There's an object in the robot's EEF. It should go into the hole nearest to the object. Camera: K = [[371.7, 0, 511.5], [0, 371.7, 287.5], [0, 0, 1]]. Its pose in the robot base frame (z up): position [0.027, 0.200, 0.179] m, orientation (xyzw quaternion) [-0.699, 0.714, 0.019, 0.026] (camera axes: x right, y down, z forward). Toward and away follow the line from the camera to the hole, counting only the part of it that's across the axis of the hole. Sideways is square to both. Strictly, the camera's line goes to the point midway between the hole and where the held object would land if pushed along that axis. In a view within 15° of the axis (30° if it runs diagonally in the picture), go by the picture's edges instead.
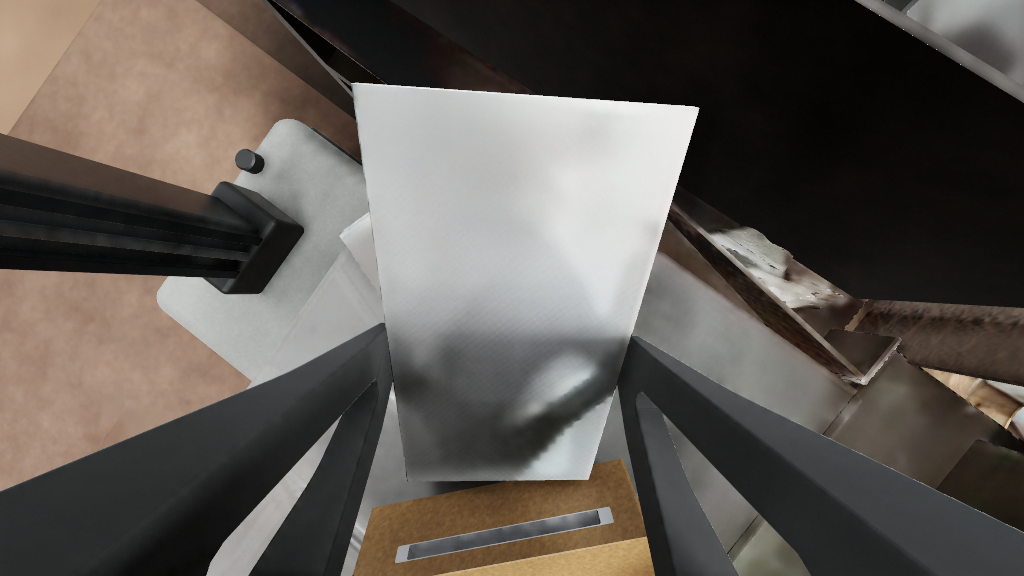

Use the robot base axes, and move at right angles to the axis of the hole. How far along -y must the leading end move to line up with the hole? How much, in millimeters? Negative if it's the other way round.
-0.6

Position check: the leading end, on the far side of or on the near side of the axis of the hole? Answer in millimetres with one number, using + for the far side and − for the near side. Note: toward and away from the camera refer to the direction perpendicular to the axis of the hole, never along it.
+11.8

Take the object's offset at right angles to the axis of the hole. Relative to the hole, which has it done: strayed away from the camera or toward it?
away

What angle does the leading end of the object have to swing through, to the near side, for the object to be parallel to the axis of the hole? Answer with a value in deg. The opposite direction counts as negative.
+11

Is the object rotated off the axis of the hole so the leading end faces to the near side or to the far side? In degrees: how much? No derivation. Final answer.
far side, 11 deg

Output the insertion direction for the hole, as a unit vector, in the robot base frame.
[-0.86, -0.18, -0.47]

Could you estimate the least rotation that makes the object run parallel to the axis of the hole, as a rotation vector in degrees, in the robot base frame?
[-9, 3, 15]

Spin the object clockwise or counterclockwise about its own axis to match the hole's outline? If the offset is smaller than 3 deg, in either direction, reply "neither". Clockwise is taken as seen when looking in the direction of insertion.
neither

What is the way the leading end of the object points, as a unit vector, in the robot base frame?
[-0.84, 0.12, -0.53]

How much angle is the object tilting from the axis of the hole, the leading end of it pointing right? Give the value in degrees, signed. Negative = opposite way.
-14

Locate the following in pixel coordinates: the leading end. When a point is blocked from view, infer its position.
(499, 476)

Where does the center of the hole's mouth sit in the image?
(502, 534)

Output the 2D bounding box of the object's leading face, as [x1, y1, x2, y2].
[407, 471, 588, 481]

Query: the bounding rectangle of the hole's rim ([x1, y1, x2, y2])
[406, 509, 601, 560]

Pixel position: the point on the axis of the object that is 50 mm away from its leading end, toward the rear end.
(508, 366)

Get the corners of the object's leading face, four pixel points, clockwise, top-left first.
(409, 473), (586, 471), (588, 479), (407, 481)

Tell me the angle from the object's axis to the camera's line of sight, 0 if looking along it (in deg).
32 deg

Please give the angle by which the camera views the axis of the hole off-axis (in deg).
32 deg

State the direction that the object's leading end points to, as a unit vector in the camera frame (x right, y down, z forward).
[-0.07, 0.85, 0.52]

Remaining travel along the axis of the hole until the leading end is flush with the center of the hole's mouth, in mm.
9.8 mm

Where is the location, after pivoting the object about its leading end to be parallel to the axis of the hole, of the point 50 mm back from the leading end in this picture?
(455, 360)

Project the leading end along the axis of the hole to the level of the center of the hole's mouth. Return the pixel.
(506, 494)
